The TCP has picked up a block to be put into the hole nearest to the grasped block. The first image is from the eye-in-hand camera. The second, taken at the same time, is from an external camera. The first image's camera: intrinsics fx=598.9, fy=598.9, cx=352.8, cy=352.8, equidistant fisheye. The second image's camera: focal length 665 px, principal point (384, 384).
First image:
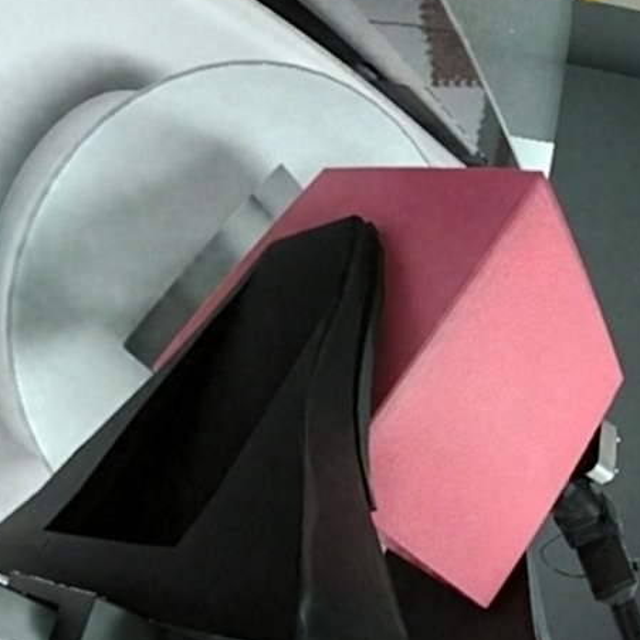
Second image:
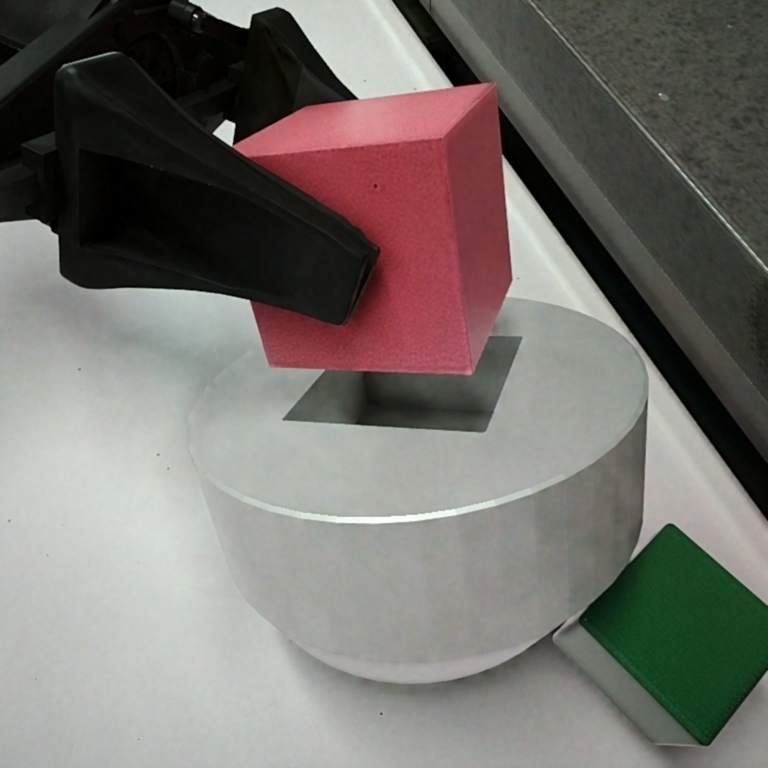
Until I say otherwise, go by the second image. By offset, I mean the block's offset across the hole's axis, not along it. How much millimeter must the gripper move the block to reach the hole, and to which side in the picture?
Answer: 1.1 mm to the right
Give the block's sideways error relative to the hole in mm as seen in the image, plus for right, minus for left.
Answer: -1.1 mm
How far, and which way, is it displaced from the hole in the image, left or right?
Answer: 1.1 mm left
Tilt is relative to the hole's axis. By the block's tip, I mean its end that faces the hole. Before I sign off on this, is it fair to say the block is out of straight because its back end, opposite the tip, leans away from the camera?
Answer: No
